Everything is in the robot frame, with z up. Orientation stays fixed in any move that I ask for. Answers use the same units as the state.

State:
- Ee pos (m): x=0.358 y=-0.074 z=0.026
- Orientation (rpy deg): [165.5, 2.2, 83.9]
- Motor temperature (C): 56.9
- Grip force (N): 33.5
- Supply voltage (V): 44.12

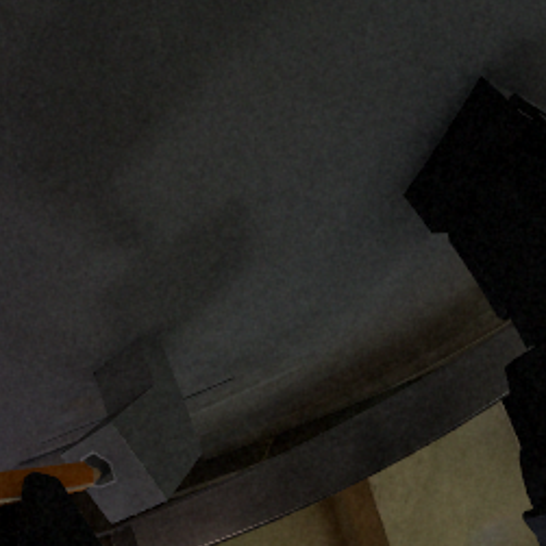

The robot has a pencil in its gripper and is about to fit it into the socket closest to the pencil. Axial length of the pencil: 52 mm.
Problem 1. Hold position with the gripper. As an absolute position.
x=0.358 y=-0.074 z=0.026
